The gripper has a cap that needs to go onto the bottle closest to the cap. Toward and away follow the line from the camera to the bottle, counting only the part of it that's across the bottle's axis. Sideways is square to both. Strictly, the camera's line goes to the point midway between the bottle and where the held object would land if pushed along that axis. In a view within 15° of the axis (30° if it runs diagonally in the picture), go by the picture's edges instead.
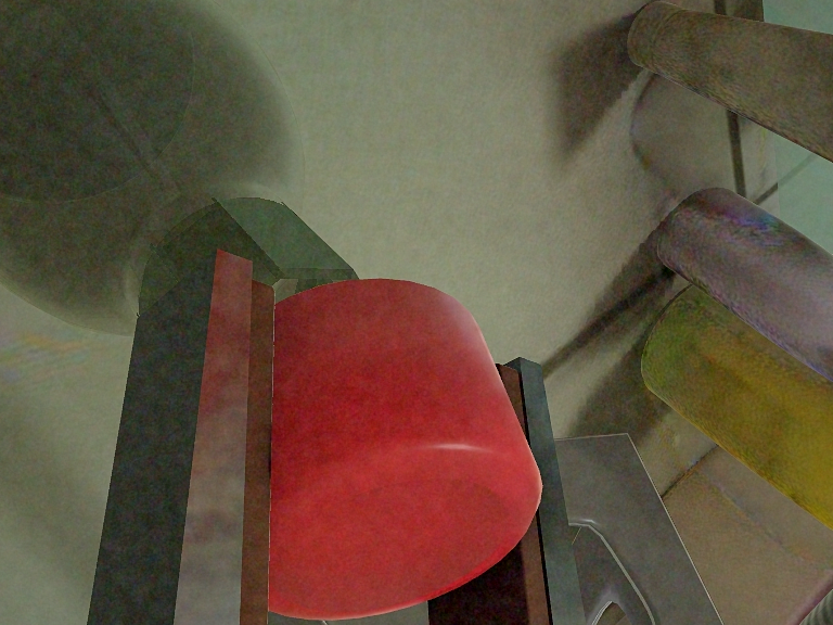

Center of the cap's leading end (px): [343, 368]
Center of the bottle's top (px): [292, 356]
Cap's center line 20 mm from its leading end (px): [385, 523]
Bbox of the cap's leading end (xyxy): [204, 268, 473, 450]
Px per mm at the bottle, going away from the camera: 6.0
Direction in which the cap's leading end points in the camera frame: [-0.26, -0.71, 0.65]
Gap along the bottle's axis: 10 mm
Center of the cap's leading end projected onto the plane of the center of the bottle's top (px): [302, 322]

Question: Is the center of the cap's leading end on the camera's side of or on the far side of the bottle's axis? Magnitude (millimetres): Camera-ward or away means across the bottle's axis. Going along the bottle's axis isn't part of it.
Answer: Camera's side, 3 mm

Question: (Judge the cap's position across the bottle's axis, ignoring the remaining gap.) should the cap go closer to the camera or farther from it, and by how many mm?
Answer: farther from the camera, 3 mm

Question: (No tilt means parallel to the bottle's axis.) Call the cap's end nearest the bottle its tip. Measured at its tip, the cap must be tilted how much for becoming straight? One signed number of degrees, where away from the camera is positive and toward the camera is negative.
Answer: +2.6°

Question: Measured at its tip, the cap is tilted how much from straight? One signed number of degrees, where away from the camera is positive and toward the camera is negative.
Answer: -2.6°

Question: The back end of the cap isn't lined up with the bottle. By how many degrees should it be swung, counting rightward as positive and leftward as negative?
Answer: +20.2°

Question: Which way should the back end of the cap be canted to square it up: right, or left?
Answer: It should be canted right.

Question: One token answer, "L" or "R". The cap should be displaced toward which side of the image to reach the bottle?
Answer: L

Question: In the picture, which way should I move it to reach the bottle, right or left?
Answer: left
